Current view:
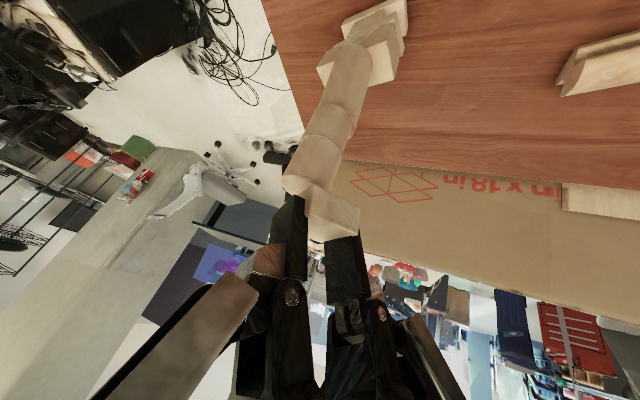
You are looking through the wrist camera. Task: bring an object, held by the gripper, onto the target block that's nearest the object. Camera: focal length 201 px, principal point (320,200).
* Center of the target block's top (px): (303,190)
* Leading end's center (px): (320,204)
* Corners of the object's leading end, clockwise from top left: (283,201), (314,183), (360,207), (325,220)
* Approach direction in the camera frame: [0.32, -0.84, 0.44]
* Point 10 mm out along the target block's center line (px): (296,205)
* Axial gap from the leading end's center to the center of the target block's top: 7.9 mm
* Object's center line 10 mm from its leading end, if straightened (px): (314,221)
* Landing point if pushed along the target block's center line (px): (325,192)
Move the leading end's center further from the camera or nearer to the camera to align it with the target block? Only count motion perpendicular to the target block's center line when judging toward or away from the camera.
Further
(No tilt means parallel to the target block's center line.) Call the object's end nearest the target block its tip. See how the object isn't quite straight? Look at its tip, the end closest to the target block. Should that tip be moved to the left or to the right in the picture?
Right
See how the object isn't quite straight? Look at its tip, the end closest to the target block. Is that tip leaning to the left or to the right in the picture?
Left
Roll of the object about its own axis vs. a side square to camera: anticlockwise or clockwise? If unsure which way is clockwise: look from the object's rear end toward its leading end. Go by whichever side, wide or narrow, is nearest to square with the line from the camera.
Clockwise
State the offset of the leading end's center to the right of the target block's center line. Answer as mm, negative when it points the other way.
+12.0
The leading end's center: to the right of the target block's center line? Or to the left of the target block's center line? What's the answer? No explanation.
Right
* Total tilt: 10 degrees
